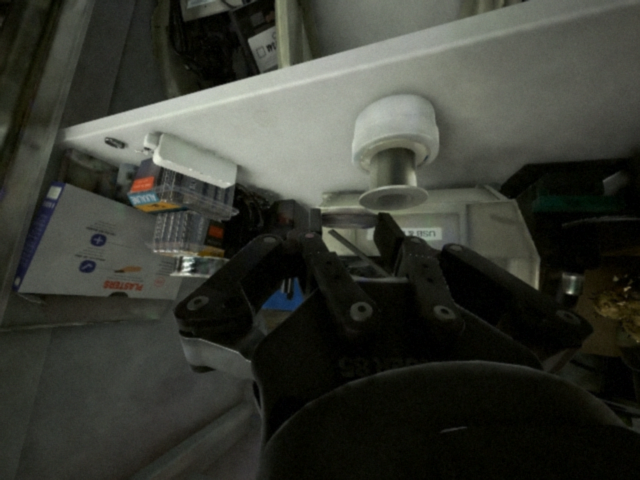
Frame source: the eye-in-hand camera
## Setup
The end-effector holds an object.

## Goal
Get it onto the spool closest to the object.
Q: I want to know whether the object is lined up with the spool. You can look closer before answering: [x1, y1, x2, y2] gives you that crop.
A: [200, 110, 480, 390]
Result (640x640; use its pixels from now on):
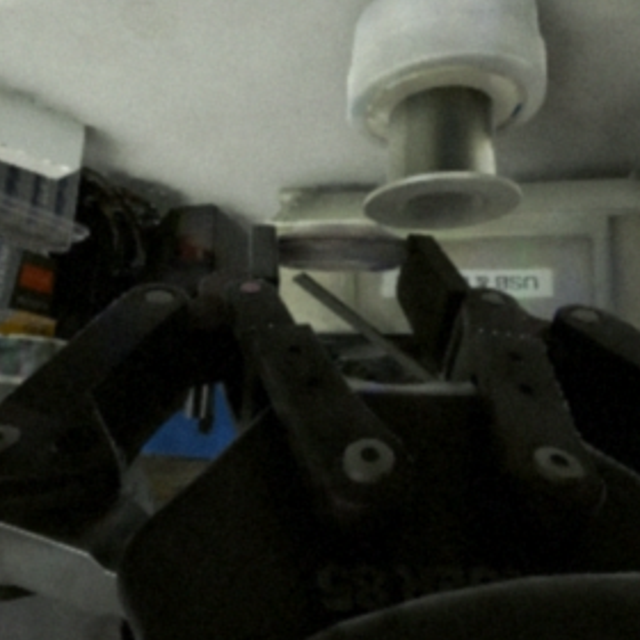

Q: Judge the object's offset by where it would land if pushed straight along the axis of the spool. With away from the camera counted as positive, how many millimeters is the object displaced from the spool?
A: 3.4 mm

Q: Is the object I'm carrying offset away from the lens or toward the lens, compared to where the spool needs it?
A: It's offset away from the lens.

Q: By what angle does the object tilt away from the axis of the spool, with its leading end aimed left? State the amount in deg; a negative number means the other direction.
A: 0

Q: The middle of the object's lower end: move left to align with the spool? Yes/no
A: no

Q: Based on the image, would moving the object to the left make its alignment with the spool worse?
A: Yes

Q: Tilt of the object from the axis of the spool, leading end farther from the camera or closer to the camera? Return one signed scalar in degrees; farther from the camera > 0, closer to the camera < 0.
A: -9

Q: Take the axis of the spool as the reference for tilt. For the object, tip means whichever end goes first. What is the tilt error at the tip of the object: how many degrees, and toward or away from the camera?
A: 9° toward the camera
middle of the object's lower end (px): (338, 230)
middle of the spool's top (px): (439, 207)
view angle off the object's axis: 81 degrees
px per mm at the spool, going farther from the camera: 1.3
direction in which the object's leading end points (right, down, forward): [0.03, -1.00, 0.04]
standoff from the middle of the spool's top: 5.6 mm
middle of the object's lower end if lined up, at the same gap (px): (439, 226)
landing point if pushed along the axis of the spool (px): (339, 213)
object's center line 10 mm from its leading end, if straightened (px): (337, 262)
